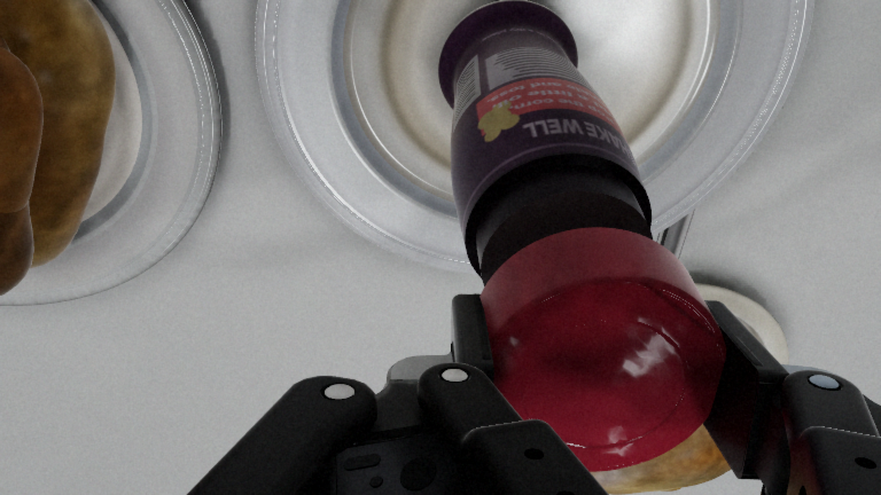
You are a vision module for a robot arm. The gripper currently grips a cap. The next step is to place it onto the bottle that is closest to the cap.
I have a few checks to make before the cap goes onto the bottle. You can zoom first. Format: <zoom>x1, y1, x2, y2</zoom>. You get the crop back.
<zoom>430, 110, 790, 470</zoom>
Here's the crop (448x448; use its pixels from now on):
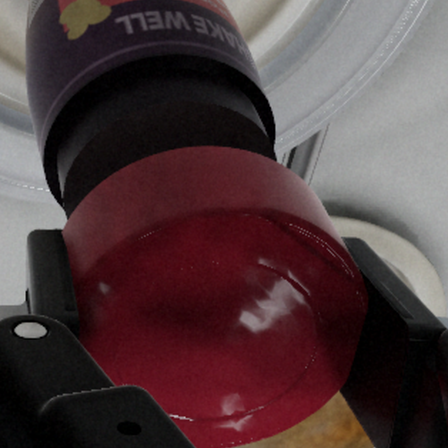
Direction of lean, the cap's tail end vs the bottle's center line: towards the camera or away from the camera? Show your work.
If it were straight, the cap would be seen about 47° from end-on
It's seen about 37° from end-on
Its tail end leans 47 - 37 = 10° towards the camera, so its leading end points away from the camera
So: Towards
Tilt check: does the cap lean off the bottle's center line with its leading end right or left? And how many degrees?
0°
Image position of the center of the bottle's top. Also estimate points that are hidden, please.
x=170, y=190
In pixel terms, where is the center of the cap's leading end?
x=192, y=267
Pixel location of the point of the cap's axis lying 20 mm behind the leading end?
x=214, y=341
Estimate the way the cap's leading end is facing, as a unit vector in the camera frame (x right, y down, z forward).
[-0.01, -0.50, 0.87]
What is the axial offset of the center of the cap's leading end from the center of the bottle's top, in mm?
20.9 mm
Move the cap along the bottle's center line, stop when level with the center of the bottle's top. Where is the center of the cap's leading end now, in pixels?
x=168, y=191
